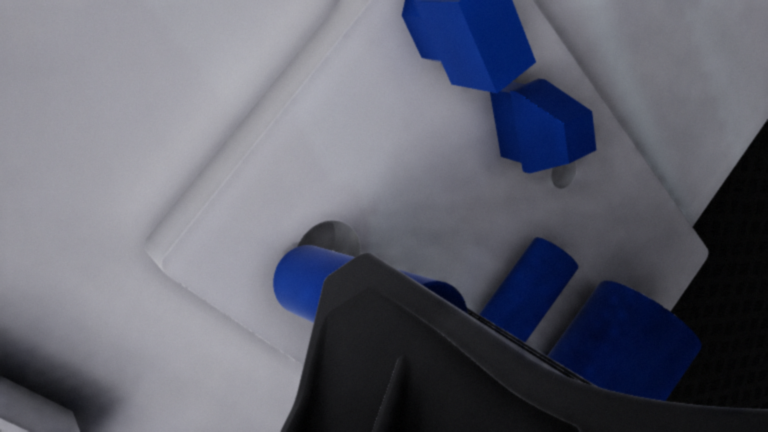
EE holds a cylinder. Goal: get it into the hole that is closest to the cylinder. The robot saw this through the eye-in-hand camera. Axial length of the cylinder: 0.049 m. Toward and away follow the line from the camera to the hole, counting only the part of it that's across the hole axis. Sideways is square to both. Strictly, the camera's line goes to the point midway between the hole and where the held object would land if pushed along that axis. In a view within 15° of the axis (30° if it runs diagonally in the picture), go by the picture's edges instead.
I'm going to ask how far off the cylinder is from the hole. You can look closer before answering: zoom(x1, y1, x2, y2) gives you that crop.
zoom(200, 160, 420, 380)
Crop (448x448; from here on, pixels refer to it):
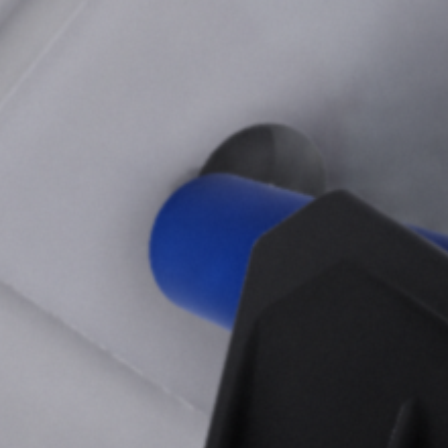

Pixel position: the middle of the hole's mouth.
[261, 195]

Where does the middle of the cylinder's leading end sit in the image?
[212, 243]

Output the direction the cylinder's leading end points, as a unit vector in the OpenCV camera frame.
[-0.54, -0.10, 0.84]

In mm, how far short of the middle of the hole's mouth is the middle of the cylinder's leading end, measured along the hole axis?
3.7 mm

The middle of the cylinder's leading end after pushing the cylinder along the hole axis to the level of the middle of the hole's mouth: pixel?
[199, 233]

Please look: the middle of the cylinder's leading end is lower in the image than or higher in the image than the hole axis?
Lower

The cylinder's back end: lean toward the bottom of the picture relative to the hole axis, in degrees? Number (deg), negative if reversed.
-8

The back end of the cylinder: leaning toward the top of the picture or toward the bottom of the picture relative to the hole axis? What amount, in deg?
8 degrees up

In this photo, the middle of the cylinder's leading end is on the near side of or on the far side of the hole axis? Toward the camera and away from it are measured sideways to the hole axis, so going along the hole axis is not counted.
Near side

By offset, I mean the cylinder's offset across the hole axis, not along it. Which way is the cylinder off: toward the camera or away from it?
Toward the camera, 3.9 mm.
